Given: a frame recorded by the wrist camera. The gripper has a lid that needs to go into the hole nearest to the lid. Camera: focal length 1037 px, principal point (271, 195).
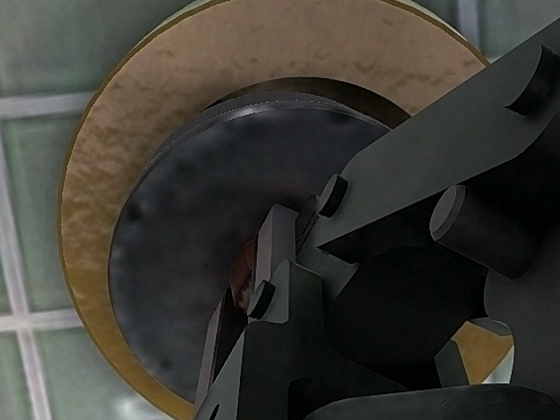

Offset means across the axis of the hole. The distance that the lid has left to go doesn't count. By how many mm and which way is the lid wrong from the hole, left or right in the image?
5.4 mm left
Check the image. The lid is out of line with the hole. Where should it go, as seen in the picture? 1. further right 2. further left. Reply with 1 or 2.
1
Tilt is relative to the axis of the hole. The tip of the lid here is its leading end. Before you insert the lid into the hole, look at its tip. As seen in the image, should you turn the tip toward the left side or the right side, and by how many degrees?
The right side, 9.1 degrees
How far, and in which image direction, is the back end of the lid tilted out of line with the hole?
9.1° to the right
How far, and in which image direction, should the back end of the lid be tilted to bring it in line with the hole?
9.1° to the left
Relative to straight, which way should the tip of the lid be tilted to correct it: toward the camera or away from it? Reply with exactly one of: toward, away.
away
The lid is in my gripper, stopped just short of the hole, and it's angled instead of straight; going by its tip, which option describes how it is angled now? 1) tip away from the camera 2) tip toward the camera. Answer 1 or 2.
2
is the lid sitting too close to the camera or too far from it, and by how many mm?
too close to the camera, 2.7 mm
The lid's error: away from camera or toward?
Toward the camera.
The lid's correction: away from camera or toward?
Away from the camera.
